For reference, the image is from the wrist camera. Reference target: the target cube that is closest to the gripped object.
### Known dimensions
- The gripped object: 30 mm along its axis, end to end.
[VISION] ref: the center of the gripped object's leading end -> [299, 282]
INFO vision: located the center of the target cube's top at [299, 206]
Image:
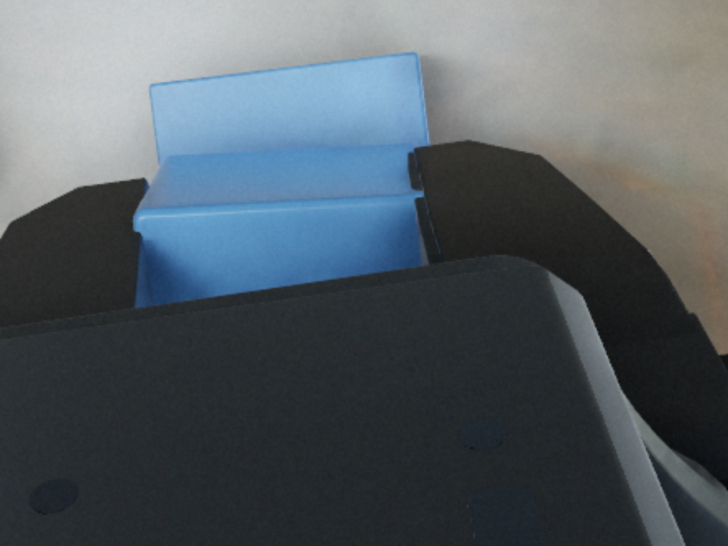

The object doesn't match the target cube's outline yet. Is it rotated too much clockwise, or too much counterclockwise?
It's rotated too much clockwise.
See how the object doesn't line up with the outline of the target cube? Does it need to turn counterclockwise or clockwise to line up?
counterclockwise
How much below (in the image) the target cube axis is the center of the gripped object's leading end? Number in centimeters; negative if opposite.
0.76
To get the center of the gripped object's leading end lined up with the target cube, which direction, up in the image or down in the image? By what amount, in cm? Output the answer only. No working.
Up, 0.76 cm
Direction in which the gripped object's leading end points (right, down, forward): [-0.06, -0.15, 0.99]
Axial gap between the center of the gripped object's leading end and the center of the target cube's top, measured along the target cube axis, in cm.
Can't tell exactly from nearly end-on: probably 0.00 to 1.40 cm. A side view would help.
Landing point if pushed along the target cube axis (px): [301, 277]
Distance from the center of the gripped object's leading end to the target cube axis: 0.76 cm
